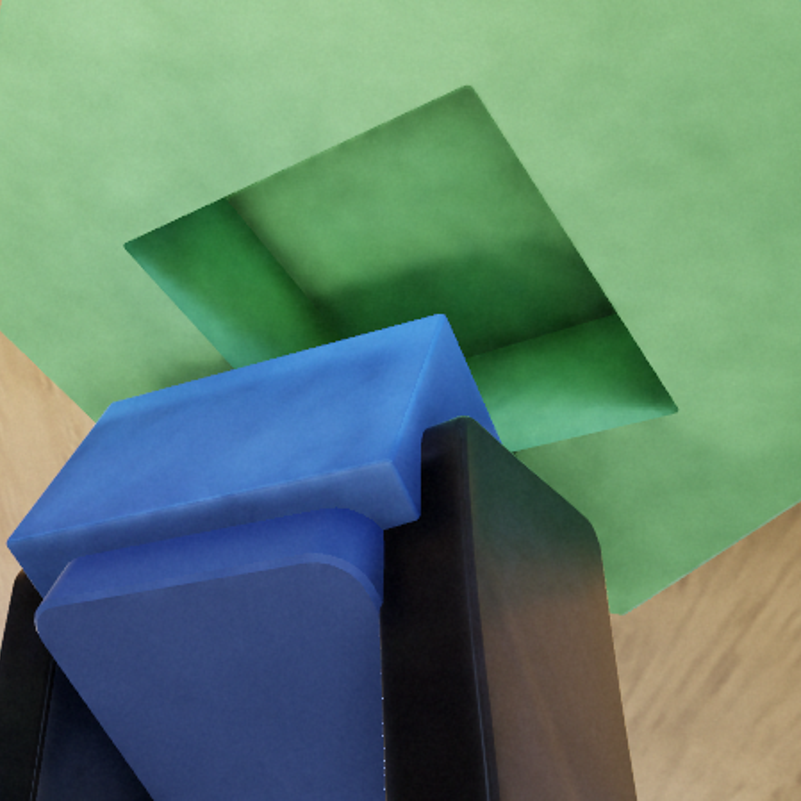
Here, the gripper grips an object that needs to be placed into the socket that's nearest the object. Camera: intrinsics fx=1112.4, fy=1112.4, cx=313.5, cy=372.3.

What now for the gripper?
Tilt the object's back end 3° right and 13° away from the camera, pivoting on its leading end. Twist it 7° counterclockwise, as seen from its back end. Move the object 16.5 mm toward the camera. Then slide it straight in.
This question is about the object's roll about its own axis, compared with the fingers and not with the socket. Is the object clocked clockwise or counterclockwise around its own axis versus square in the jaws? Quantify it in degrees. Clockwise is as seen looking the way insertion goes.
7° clockwise
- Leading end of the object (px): (343, 510)
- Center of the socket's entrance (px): (395, 327)
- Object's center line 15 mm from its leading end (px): (293, 632)
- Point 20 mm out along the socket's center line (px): (333, 524)
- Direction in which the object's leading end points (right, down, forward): [0.27, -0.52, 0.81]
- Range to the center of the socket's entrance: 9.0 cm
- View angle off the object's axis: 42°
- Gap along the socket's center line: 7.0 mm
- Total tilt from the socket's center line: 13°
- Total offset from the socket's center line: 16.5 mm
